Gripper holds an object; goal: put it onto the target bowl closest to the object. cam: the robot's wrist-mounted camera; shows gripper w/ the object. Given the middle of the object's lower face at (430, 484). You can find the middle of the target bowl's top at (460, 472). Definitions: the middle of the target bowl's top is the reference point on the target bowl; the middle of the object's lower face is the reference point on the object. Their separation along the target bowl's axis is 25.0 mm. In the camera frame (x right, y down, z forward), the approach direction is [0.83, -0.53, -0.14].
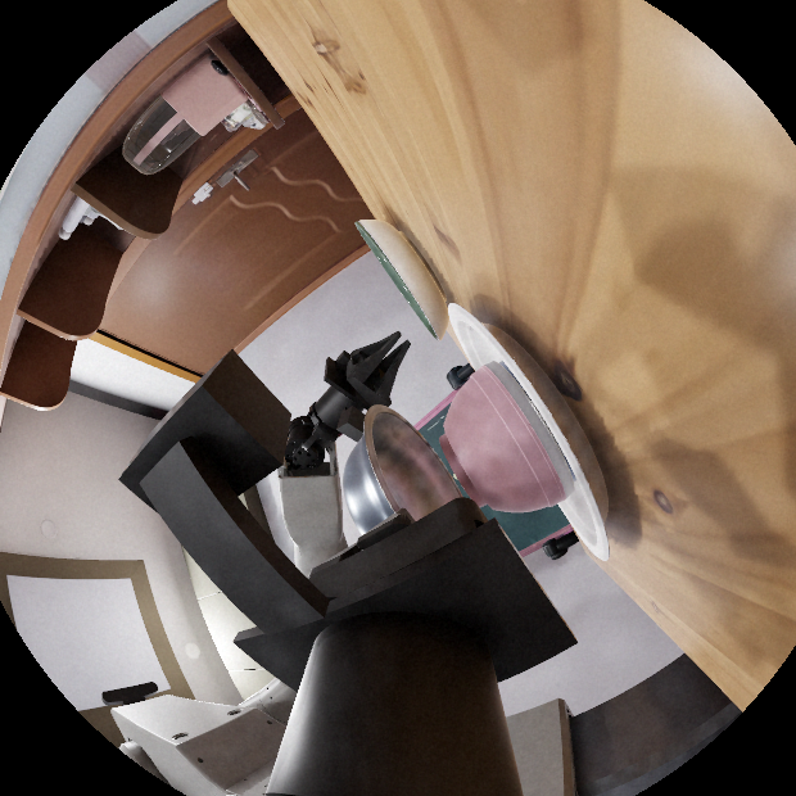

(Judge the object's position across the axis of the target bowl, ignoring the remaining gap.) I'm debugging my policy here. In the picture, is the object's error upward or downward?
Upward
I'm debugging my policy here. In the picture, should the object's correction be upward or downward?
Downward
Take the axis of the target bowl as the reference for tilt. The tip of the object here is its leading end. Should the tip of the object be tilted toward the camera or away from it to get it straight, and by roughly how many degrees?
Away from the camera, 5°
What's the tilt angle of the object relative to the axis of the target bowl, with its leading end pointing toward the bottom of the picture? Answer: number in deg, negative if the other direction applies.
-1
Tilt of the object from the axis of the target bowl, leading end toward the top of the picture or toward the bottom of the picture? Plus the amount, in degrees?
1° up
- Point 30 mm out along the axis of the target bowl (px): (428, 490)
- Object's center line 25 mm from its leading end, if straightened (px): (404, 498)
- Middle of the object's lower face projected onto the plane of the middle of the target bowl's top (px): (457, 468)
